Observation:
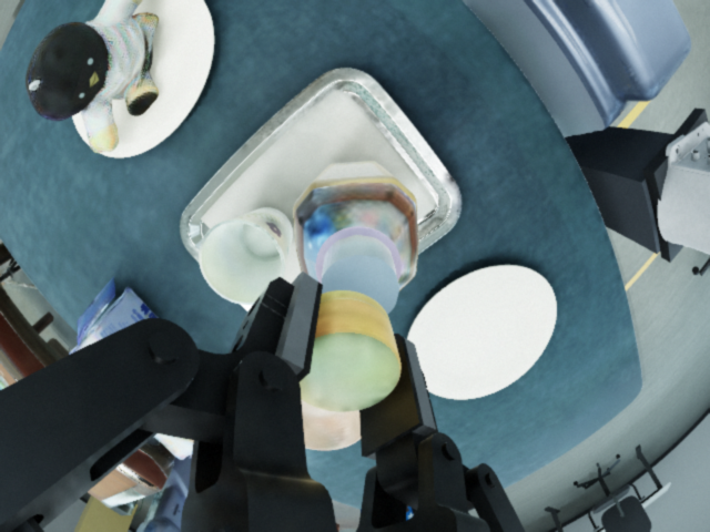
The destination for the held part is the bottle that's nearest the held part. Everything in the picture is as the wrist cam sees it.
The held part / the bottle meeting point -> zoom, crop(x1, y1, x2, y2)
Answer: crop(240, 250, 440, 450)
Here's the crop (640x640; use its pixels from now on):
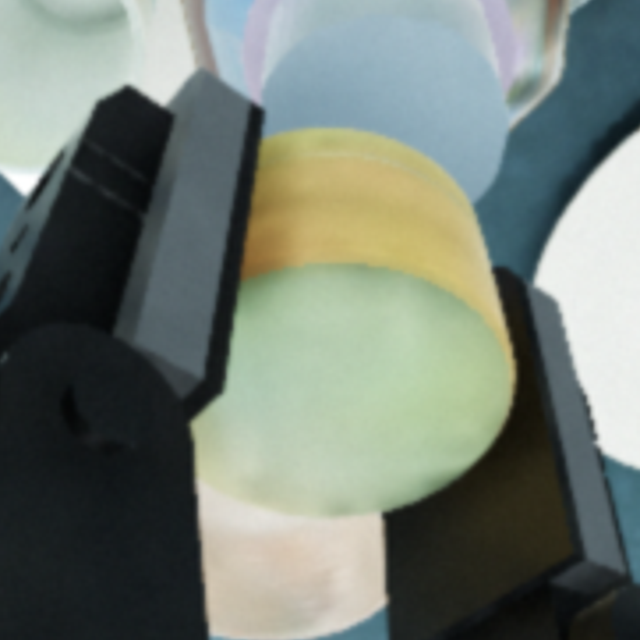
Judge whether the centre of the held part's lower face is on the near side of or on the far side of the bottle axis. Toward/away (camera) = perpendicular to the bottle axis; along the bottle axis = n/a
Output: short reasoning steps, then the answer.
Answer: Leading end at [324, 265], bottle at [383, 132]
Gap along the axis ≈ 10.3 mm
Pushed straight on, it lands at [327, 209]
Its miss has a component of 76.8 px to the far side
Scale that way ≈ 8.0 px/mm
Offset = 76.8 / 8.0 = 9.6 mm
Final answer: far side
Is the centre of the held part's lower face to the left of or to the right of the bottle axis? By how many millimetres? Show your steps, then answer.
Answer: Leading end at [324, 265], bottle at [383, 132]
Gap along the axis ≈ 10.3 mm
Pushed straight on, it lands at [327, 209]
Its miss has a component of 55.7 px left
Scale that way ≈ 9.31 px/mm
Offset = 55.7 / 9.31 = 6.0 mm
Final answer: left, 6.0 mm
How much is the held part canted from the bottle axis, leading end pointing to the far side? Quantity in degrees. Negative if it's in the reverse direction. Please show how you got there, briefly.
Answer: Leading end at [324, 265]
20 mm back along its center line: [331, 404]
If it were straight, that would be at [318, 404]
The difference has a component of 0.8 px to the far side
At about 8.33 px/mm, that's 0.8 / 8.33 = 0.1 mm
Its back end leans asin(0.1 / 20) = 0° that way
Final answer: 0
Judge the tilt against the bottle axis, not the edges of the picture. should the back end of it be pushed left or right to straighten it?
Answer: left
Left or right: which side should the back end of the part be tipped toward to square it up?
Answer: Left
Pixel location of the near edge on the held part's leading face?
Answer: [322, 125]
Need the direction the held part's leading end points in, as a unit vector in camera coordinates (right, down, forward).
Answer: [-0.07, -0.41, 0.91]
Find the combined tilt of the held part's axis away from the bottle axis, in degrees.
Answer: 3°
